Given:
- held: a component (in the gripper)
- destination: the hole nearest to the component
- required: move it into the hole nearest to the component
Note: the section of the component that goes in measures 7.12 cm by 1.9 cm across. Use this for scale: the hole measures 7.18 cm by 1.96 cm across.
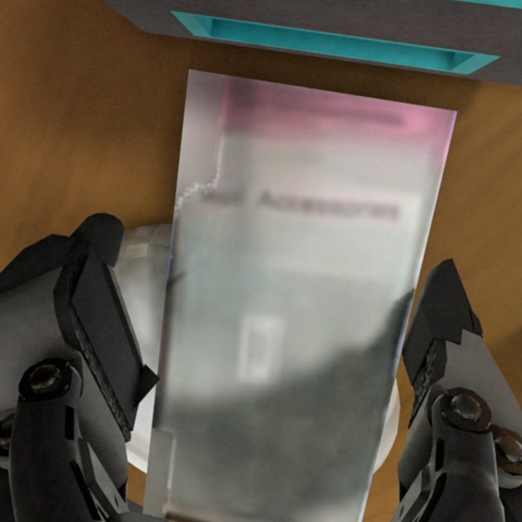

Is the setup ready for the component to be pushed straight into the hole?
Not yet. Tilt the component's tail end 4° away from the camera, pivoting on its leading end. Then guide it straight in.
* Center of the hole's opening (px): (328, 44)
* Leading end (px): (318, 97)
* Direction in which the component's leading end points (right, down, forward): [0.17, -0.97, -0.19]
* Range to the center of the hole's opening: 13.1 cm

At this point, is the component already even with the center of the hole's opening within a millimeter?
No
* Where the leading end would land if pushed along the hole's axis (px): (328, 44)
